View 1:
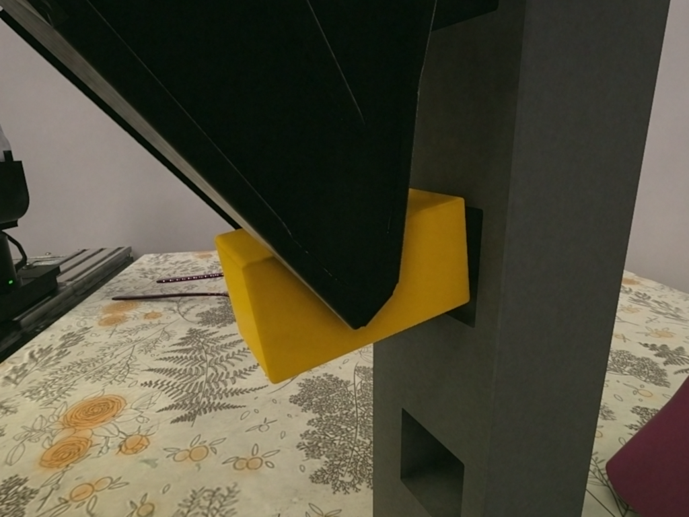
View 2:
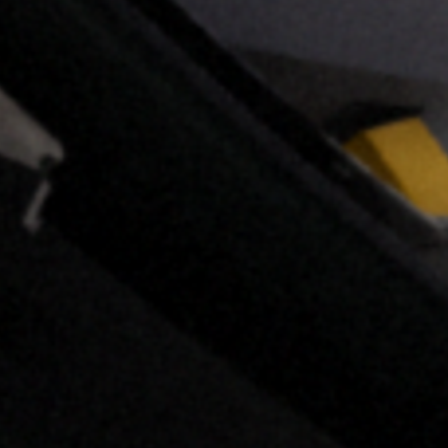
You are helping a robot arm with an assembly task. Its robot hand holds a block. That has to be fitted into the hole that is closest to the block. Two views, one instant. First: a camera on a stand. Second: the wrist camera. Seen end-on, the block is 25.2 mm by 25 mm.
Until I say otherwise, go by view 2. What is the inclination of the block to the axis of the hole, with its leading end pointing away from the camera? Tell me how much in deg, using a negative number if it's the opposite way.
-8.3
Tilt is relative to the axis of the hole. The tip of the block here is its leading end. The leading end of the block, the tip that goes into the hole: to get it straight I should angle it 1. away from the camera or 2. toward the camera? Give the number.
1
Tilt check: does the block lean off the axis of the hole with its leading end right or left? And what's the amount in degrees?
left, 3.0°
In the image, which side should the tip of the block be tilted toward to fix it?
Right
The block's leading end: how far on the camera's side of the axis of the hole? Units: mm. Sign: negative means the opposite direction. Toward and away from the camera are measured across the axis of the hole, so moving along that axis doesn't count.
6.1
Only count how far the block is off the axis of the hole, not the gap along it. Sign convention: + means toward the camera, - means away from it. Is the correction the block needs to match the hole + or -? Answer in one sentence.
The correction is -.
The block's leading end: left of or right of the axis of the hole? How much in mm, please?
0.0 mm
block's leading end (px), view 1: (433, 240)
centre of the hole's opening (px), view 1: (438, 257)
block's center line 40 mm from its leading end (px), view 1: (284, 291)
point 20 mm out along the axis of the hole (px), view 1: (372, 268)
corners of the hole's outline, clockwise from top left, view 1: (406, 194), (483, 209), (474, 329), (404, 292)
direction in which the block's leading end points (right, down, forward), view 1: [0.88, -0.29, 0.39]
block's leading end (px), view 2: (333, 166)
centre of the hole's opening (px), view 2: (327, 156)
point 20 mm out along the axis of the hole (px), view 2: (390, 255)
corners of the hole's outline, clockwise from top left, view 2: (217, 205), (350, 100), (427, 108), (308, 201)
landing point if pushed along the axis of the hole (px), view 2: (321, 147)
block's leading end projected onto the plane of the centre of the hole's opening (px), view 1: (445, 238)
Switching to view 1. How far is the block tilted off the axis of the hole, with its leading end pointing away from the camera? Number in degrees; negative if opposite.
-3.5
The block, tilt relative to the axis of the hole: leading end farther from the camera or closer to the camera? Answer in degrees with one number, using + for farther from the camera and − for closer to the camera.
-3.5
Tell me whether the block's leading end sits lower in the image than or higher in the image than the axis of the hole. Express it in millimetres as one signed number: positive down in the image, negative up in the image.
-4.5
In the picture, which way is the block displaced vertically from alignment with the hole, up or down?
Up
